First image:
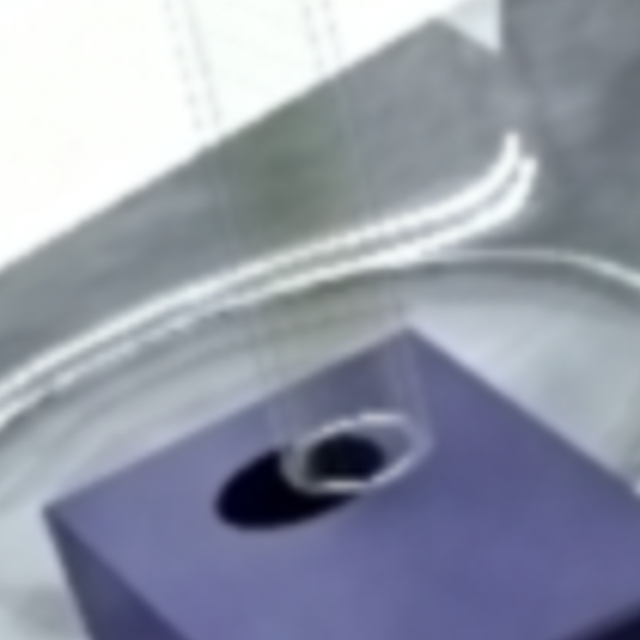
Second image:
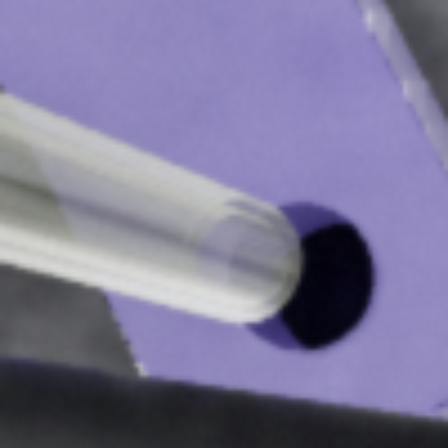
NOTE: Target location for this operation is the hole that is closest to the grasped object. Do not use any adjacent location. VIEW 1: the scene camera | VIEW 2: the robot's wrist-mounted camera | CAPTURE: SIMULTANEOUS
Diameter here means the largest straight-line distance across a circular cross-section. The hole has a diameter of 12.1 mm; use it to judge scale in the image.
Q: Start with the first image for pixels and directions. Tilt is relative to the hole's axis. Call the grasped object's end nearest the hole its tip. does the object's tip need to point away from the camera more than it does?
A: no
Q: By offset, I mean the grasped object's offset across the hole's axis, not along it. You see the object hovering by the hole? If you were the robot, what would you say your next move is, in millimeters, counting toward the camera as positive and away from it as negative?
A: -2 mm
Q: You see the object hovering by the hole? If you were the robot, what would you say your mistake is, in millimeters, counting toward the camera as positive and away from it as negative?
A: +2 mm
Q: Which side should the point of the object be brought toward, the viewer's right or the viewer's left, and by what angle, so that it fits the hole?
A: The viewer's right, 4.4°
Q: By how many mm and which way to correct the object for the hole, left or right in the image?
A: 4 mm left
